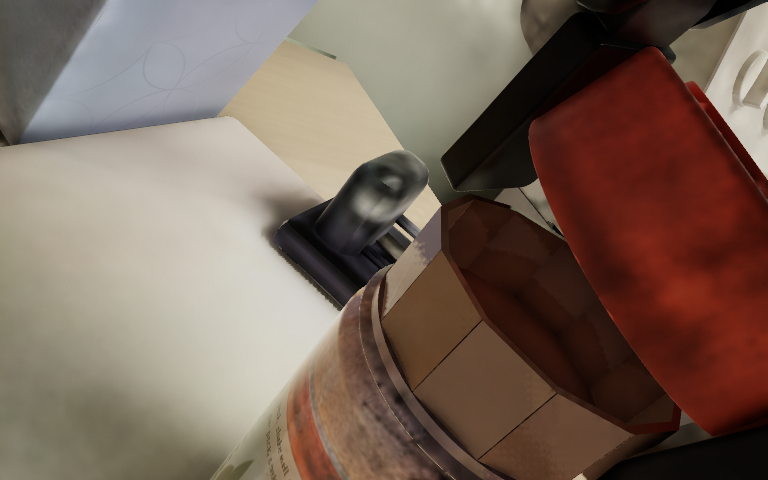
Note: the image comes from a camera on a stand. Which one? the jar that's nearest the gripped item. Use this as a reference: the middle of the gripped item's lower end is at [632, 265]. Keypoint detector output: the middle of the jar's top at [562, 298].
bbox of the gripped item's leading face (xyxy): [527, 120, 734, 442]
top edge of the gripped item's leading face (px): [539, 120]
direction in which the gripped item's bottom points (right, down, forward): [-0.72, 0.50, 0.48]
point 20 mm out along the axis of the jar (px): [657, 208]
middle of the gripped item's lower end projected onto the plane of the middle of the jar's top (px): [587, 306]
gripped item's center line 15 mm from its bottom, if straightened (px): [708, 196]
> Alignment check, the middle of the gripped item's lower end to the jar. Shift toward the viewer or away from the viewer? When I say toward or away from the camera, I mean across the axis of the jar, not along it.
toward
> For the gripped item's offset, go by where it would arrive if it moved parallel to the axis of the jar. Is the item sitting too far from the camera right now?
Yes
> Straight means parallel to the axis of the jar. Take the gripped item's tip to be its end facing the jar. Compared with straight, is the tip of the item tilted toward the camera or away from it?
The tip is tilted 4.3° toward the camera.
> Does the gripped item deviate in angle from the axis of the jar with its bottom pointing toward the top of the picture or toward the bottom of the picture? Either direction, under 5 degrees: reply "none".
up
